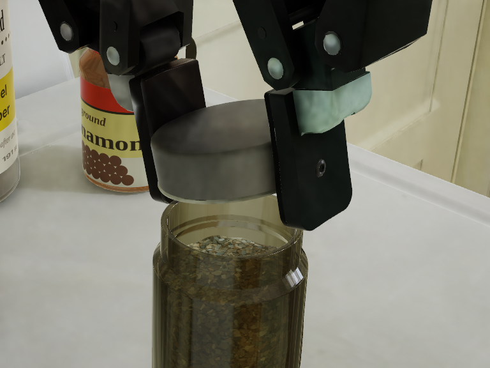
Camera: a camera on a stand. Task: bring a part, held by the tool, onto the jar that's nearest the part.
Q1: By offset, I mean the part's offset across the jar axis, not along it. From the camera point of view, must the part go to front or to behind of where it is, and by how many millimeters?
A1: To front, 4.2 mm

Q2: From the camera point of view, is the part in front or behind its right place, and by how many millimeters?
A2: Behind, 4.2 mm

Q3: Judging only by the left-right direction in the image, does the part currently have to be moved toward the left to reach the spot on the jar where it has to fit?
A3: Yes

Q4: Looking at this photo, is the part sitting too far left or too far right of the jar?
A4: It's sitting too far right.

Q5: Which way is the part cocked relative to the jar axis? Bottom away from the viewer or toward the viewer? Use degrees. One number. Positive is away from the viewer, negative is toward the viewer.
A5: -7

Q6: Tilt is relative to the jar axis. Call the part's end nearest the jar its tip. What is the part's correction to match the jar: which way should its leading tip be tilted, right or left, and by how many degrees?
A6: Left, 12 degrees

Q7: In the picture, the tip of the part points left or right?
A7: right
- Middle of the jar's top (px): (232, 220)
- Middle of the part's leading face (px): (240, 171)
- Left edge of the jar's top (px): (160, 217)
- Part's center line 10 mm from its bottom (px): (234, 136)
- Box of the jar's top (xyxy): [161, 186, 303, 258]
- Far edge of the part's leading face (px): (243, 144)
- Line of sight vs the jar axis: 60 deg
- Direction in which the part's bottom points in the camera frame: [0.16, 0.92, 0.35]
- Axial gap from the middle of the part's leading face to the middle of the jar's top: 13.0 mm
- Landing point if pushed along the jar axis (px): (238, 213)
